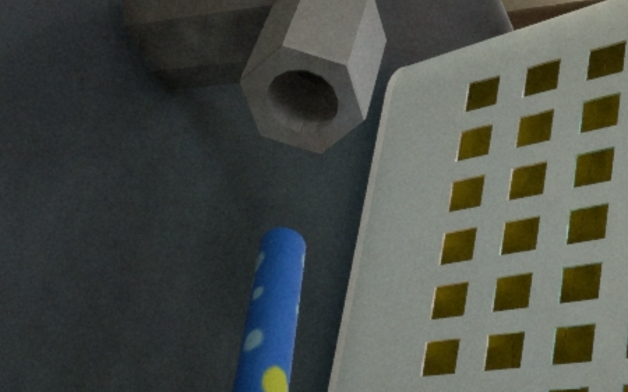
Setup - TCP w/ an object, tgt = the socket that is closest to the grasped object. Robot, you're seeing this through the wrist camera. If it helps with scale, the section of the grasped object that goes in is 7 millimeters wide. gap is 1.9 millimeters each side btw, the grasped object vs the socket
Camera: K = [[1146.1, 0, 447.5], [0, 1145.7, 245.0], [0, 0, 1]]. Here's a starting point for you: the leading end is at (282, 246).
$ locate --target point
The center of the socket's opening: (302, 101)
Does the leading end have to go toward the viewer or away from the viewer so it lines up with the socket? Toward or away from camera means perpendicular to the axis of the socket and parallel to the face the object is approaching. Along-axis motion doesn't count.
toward
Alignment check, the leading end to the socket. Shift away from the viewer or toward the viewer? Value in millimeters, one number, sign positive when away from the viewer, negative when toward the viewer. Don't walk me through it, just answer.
-17
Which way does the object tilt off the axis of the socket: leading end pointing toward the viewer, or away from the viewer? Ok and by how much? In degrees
away, 9°
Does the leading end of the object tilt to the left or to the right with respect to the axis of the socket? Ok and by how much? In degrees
left, 5°
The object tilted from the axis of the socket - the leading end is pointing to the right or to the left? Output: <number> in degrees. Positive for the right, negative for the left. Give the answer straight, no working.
-5
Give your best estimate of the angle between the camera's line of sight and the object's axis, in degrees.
33°
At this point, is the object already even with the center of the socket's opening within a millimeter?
no
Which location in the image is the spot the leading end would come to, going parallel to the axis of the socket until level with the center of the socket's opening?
(299, 195)
